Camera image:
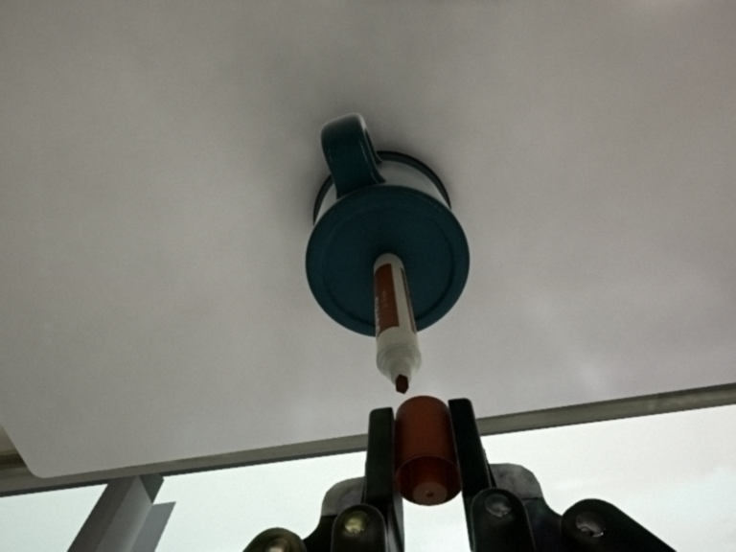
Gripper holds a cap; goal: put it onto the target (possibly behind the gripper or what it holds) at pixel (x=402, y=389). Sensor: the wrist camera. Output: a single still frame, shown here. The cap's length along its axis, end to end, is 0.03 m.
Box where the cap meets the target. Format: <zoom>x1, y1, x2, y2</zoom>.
<zoom>340, 360, 480, 500</zoom>
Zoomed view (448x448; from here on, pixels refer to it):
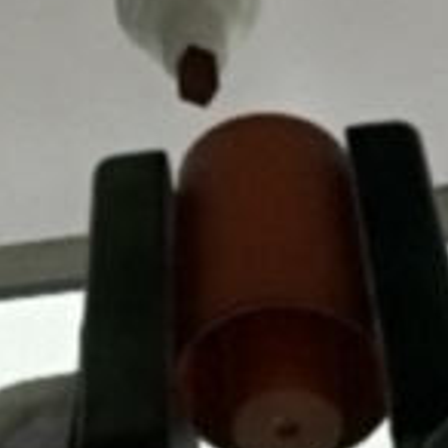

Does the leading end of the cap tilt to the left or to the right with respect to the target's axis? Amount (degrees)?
right, 3°

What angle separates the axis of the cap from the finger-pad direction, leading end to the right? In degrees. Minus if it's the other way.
1

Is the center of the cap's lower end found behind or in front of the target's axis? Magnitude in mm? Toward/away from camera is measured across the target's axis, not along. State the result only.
0 mm
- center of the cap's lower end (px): (266, 184)
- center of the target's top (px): (199, 93)
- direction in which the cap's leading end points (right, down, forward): [0.05, -0.40, 0.92]
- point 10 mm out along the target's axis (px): (206, 153)
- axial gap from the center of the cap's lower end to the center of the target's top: 16 mm
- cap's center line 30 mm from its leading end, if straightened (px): (306, 429)
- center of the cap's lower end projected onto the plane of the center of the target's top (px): (250, 86)
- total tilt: 3°
